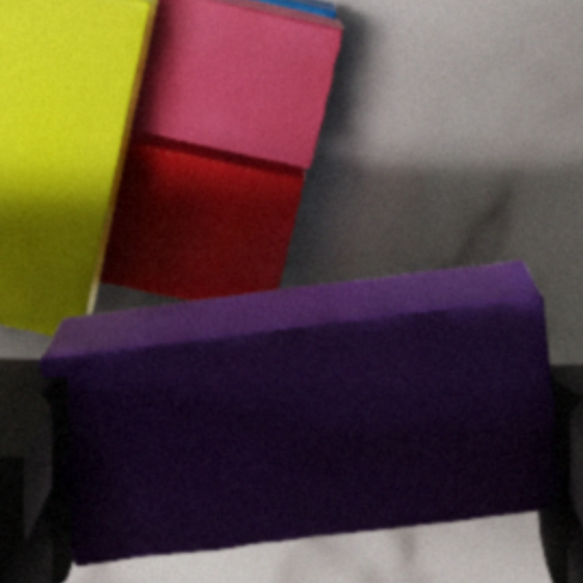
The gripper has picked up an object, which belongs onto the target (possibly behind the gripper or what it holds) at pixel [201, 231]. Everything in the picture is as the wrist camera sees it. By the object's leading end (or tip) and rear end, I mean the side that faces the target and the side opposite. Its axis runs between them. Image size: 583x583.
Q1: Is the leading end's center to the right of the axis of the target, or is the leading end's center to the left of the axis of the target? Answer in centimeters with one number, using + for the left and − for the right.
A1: -1.35

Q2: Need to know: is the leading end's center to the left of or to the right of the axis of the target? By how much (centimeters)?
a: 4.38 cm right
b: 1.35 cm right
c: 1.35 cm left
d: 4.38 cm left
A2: b

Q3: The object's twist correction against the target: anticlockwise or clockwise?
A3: The twist correction is clockwise.

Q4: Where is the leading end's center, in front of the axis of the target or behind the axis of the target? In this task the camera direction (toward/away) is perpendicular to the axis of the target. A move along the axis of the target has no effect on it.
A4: In front

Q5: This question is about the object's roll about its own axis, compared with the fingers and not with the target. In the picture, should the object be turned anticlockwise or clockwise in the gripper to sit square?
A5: clockwise

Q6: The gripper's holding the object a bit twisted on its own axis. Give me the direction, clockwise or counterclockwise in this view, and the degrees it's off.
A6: Counterclockwise, 8°

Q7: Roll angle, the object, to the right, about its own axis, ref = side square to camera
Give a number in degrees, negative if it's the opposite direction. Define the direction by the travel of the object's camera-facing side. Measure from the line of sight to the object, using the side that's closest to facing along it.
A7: -9

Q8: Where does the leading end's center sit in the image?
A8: (306, 385)

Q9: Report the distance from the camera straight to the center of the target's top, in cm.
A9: 12.4 cm

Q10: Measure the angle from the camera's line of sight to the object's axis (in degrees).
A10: 33 degrees

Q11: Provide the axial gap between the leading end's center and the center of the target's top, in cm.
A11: 3.25 cm

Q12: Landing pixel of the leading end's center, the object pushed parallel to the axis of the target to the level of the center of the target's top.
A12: (308, 229)

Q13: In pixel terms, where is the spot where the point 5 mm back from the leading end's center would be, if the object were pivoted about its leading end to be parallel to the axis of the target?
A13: (305, 420)
